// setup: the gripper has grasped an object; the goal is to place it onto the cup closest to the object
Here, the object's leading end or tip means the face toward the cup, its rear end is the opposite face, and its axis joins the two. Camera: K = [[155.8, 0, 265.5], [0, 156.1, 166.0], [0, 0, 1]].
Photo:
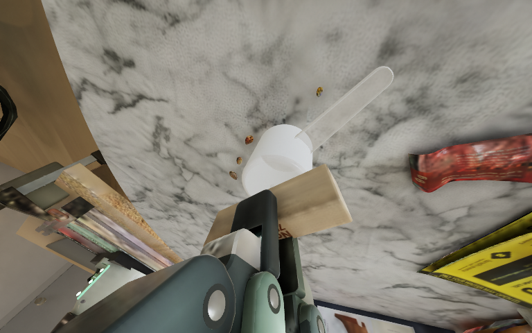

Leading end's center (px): (270, 198)
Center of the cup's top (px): (274, 188)
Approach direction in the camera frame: [0.23, -0.57, 0.78]
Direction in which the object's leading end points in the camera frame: [0.10, -0.55, 0.83]
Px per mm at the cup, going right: 1.6
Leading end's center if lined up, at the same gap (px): (272, 195)
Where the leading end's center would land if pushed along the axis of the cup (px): (272, 191)
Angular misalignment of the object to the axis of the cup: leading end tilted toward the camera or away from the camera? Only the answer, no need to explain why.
Away
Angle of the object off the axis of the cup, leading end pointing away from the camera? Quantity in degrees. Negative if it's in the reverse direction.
4
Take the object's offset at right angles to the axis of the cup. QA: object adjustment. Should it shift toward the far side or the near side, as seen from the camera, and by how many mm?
Near side, 3.1 mm
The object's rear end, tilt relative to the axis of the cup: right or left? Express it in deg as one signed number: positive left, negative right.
-7
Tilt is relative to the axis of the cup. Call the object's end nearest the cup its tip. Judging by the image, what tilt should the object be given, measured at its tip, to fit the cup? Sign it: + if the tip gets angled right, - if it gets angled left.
7°
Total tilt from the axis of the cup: 8°
